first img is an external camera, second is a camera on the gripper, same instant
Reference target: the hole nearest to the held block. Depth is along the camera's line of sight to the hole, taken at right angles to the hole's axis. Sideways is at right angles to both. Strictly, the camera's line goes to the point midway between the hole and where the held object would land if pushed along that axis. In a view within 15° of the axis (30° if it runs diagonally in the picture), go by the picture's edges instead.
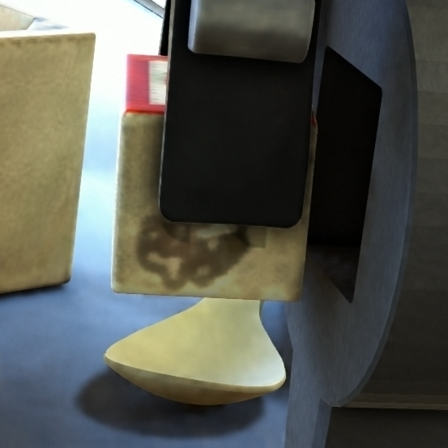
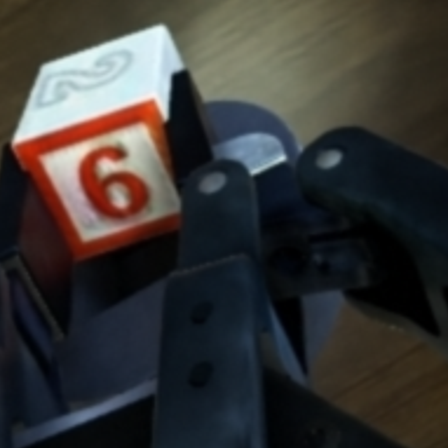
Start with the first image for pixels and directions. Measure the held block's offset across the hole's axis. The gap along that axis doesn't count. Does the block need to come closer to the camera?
Yes.

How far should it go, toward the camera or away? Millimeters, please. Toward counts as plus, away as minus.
+4.8 mm

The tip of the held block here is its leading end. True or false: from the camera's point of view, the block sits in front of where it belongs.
False

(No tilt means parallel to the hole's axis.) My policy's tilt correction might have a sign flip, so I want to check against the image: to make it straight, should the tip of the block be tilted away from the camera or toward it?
The tip should be tilted away from the camera.

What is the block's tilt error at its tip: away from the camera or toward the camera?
The tip is off by 10° toward the camera.

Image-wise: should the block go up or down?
Up

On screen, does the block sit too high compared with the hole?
No

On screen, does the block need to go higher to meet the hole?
Yes
